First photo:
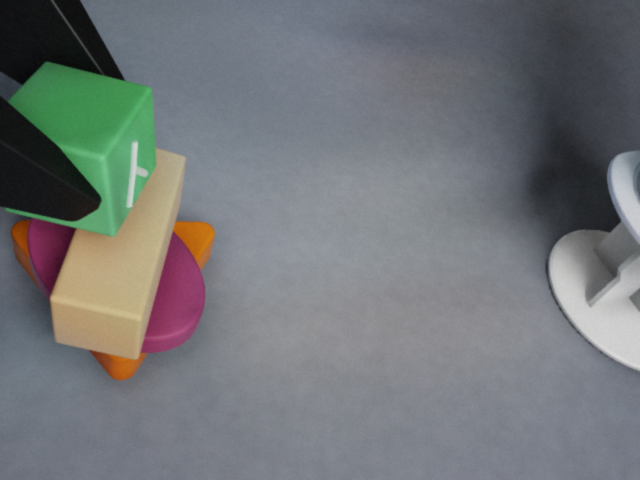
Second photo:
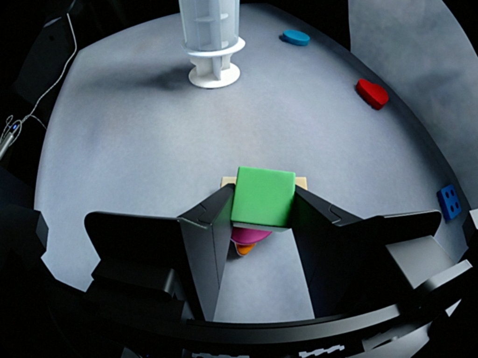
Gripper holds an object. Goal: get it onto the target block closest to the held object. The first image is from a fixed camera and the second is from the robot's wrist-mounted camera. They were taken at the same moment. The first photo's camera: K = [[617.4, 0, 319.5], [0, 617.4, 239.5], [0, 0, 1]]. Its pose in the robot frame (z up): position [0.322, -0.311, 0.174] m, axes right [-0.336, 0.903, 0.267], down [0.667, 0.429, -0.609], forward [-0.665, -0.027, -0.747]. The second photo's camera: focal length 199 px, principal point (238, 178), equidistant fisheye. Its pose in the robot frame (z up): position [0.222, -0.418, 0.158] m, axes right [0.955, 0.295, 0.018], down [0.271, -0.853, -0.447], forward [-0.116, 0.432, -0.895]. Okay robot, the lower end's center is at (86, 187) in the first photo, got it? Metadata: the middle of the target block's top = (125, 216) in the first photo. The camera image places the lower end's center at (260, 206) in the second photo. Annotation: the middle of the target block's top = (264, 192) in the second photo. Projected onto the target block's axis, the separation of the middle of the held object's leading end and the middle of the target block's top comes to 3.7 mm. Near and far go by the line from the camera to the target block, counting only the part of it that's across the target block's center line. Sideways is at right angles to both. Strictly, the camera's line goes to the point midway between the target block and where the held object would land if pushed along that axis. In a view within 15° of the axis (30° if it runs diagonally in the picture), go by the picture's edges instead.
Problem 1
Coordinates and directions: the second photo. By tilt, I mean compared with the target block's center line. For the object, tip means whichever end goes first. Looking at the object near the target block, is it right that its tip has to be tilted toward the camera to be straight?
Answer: Yes

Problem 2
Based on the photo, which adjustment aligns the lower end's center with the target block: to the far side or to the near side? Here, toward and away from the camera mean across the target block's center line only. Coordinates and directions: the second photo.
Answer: far side

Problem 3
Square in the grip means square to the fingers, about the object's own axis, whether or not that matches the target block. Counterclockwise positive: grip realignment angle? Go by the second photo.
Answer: +7.4°

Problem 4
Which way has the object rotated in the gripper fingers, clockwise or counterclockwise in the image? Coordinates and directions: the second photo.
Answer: Clockwise

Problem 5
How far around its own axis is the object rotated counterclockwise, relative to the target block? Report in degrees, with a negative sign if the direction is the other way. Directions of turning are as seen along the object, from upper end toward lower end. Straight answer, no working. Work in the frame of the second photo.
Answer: -9.0

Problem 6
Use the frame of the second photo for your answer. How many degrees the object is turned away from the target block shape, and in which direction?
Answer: 9.0° clockwise

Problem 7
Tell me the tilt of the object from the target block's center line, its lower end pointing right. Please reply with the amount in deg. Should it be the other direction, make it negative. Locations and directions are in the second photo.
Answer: 0.3

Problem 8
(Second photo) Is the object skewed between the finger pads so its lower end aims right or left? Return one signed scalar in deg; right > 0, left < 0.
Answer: 0.7
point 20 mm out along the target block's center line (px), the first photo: (127, 163)
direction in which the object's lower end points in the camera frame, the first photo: [-0.15, 0.67, 0.73]
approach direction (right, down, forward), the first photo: [-0.27, 0.61, 0.75]
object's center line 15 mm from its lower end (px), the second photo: (262, 201)
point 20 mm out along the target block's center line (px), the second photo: (269, 177)
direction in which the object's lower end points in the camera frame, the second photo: [0.04, 0.33, 0.94]
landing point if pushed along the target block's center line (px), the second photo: (259, 208)
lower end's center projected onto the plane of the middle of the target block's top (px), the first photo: (86, 196)

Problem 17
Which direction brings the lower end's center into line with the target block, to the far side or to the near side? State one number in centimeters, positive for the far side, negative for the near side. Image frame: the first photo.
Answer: -0.6
